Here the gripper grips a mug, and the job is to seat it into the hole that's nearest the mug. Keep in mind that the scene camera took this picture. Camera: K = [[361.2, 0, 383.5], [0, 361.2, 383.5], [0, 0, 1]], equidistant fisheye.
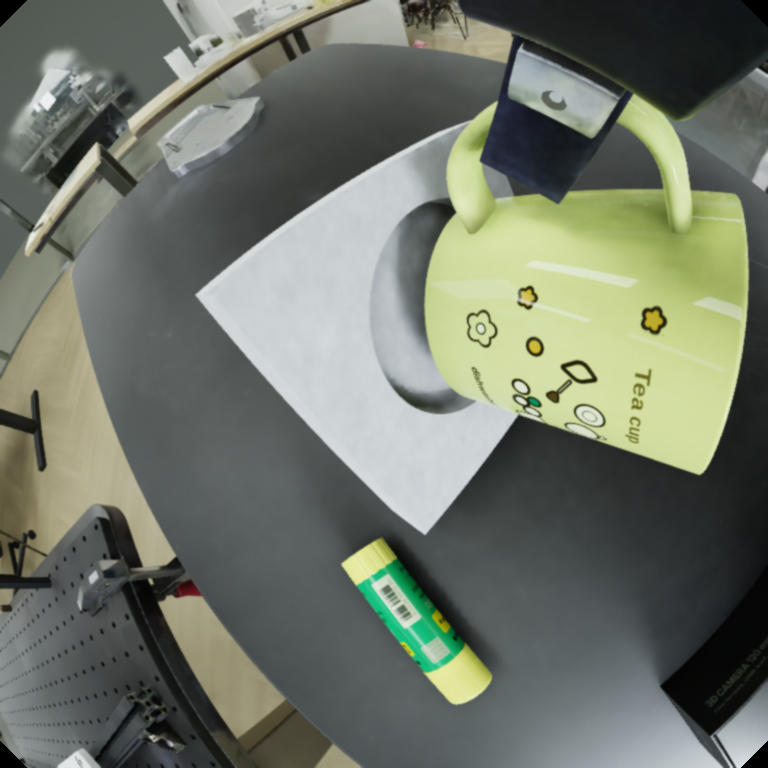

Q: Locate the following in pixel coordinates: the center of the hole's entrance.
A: (461, 307)
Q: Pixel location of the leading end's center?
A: (491, 300)
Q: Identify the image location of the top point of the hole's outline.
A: (466, 201)
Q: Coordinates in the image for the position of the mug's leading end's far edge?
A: (535, 306)
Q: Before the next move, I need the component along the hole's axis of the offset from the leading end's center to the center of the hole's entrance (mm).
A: 3.7
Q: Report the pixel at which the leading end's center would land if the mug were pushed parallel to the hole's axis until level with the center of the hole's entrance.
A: (484, 300)
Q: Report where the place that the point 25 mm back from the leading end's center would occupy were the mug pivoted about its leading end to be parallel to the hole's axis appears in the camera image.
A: (543, 306)
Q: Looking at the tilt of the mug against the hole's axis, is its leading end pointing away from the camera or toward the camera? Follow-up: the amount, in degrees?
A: 4 degrees toward
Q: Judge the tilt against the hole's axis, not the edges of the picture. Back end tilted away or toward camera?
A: away
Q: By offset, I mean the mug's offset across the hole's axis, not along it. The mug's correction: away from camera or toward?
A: Toward the camera.
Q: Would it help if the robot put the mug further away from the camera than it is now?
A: No
